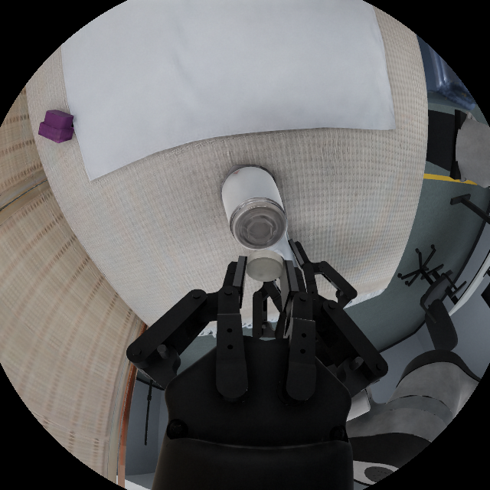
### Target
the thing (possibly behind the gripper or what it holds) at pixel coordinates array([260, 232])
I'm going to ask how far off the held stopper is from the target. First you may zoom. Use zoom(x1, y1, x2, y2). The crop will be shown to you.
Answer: zoom(220, 200, 320, 300)
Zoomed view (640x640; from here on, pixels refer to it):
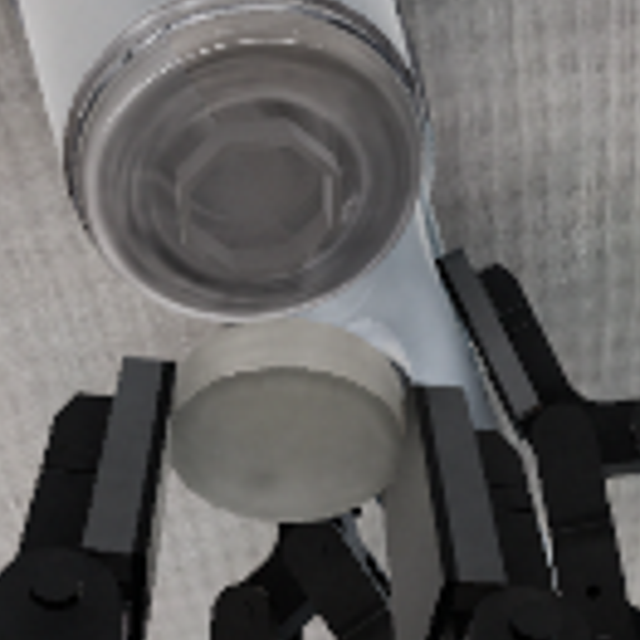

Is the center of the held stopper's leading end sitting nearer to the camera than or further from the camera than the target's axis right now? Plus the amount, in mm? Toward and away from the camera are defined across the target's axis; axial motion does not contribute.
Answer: further, 11.0 mm

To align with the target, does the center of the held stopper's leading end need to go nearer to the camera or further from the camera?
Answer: nearer

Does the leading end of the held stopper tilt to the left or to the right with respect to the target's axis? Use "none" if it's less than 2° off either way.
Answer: right

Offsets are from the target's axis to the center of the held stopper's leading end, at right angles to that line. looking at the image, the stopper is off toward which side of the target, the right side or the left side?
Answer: the left side

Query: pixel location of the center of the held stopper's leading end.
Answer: (286, 403)

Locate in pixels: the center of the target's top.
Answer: (261, 211)

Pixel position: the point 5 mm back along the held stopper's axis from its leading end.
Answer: (285, 432)

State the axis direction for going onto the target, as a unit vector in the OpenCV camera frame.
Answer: [-0.07, -0.59, 0.81]

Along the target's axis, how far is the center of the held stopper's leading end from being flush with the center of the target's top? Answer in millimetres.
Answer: 28.5 mm

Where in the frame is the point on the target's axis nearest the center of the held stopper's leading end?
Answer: (293, 334)

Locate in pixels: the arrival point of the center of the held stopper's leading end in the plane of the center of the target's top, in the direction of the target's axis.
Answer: (256, 275)

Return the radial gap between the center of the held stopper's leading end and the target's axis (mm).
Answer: 11.4 mm
